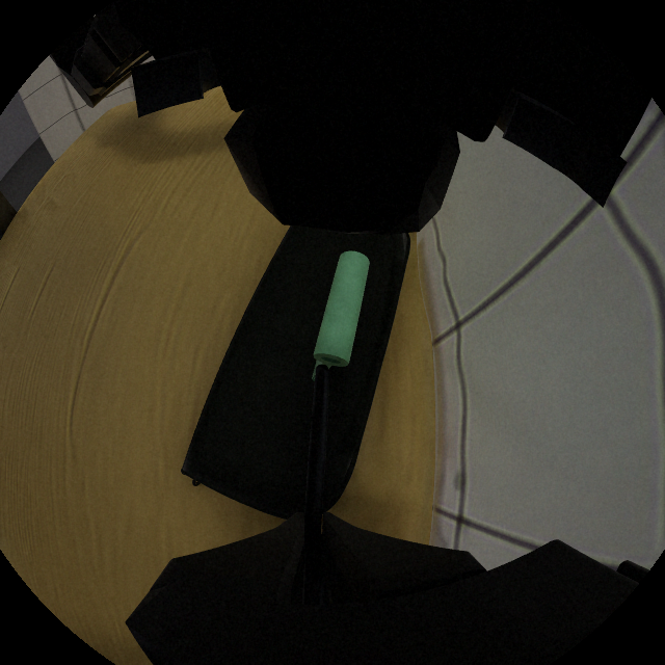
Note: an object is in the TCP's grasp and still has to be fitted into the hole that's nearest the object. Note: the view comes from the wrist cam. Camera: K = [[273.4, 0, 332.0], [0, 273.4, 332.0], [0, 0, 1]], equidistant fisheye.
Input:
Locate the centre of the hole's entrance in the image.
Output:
(330, 360)

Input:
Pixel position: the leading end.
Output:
(322, 364)

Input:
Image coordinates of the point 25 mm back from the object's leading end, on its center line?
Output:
(317, 432)

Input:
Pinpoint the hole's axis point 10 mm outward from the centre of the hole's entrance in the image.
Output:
(324, 386)

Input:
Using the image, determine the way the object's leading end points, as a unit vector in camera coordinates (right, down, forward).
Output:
[0.07, -0.99, 0.10]

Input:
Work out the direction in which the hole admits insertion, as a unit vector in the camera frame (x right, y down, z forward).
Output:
[0.22, -0.90, 0.38]

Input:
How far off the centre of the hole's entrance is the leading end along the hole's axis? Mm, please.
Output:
2.8 mm

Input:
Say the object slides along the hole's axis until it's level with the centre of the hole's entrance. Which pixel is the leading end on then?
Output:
(324, 356)

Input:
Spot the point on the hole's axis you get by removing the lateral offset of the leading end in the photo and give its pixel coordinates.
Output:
(329, 367)

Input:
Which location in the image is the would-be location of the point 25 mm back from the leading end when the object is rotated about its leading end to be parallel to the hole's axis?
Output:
(305, 433)

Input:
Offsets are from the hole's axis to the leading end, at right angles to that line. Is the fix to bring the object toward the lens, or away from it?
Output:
Away from the lens, 2.2 mm.

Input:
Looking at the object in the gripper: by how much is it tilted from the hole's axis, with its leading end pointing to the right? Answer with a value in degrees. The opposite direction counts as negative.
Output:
-9

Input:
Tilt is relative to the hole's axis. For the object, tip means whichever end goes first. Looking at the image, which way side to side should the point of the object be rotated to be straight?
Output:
Right

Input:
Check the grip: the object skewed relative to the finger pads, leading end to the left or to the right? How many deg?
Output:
3° right

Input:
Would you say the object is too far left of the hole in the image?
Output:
Yes

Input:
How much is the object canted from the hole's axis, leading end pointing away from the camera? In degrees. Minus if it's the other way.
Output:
-16

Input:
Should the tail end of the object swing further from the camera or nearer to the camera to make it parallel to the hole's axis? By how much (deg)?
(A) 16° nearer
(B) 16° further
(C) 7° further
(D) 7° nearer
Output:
A
